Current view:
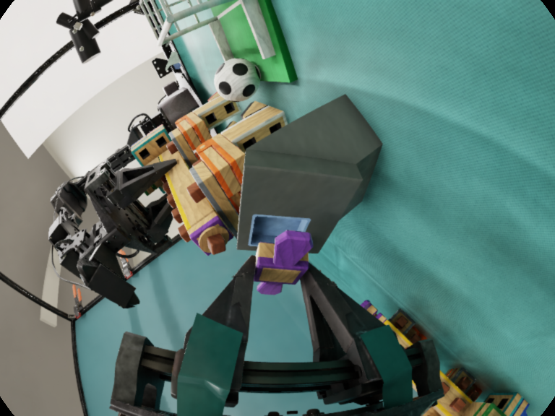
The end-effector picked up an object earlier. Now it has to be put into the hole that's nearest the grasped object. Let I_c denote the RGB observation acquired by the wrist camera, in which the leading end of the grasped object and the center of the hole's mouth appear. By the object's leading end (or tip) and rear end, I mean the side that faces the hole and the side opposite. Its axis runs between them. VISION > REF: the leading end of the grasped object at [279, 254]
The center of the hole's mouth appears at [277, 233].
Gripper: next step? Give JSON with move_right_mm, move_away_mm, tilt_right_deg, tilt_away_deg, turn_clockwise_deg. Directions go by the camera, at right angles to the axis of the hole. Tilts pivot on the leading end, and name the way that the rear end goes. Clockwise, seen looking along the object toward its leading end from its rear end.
{"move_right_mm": -0.4, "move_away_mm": -6.4, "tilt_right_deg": 4, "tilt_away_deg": -3, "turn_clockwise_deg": -1}

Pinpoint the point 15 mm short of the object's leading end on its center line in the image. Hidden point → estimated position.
[278, 274]

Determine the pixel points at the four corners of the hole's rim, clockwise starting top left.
[255, 216], [308, 220], [295, 247], [250, 244]

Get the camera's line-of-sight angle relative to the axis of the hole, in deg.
56 degrees

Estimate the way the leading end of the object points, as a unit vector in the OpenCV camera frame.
[0.02, -0.79, 0.61]

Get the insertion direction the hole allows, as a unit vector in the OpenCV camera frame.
[-0.05, -0.76, 0.65]

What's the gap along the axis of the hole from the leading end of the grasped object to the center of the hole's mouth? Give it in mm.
13 mm

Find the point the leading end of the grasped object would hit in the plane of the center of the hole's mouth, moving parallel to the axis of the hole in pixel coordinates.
[278, 238]

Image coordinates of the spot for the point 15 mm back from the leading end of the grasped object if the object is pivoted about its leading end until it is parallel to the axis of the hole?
[280, 274]
